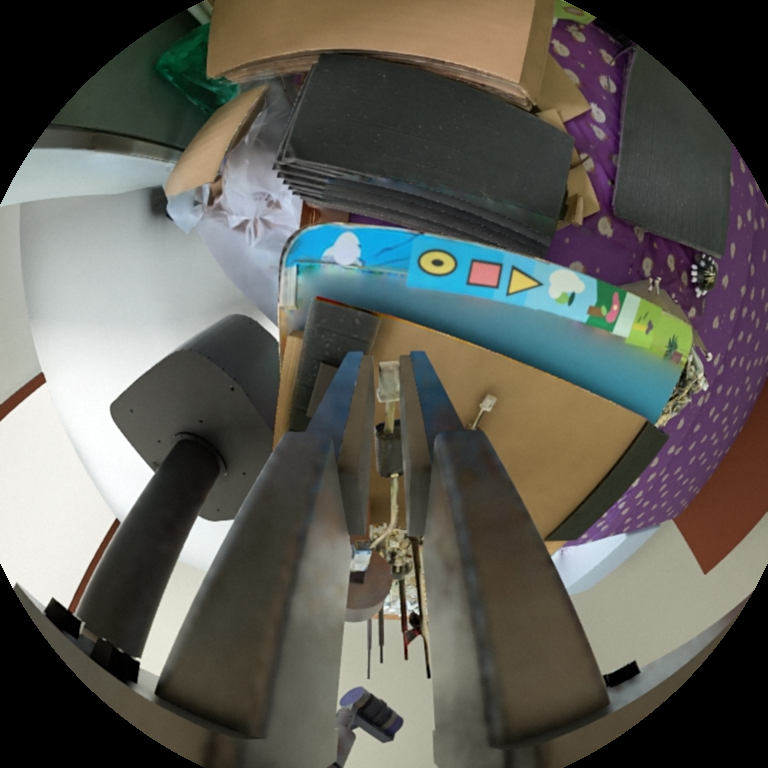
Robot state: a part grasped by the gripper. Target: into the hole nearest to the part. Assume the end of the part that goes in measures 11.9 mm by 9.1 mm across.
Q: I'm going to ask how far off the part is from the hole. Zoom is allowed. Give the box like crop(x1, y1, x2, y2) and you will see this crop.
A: crop(320, 520, 420, 620)
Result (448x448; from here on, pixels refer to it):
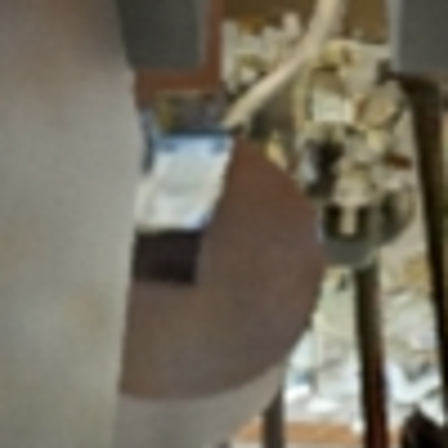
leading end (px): [165, 203]
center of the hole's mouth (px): [159, 251]
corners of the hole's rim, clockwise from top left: [118, 215], [206, 226], [201, 287], [111, 277]
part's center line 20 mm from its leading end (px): [178, 144]
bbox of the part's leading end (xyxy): [120, 172, 210, 234]
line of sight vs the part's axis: 25°
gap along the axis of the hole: 27.1 mm
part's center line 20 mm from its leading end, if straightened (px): [175, 143]
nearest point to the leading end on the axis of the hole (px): [171, 184]
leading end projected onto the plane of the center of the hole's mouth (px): [153, 269]
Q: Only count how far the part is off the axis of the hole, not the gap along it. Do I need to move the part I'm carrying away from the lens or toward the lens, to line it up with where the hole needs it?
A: I need to move it away from the lens.
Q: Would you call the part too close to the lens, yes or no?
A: Yes
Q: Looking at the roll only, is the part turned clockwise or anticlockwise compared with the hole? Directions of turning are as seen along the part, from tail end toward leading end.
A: anticlockwise
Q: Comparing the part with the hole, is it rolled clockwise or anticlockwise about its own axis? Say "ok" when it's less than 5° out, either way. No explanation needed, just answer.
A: anticlockwise
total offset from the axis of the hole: 3.4 mm
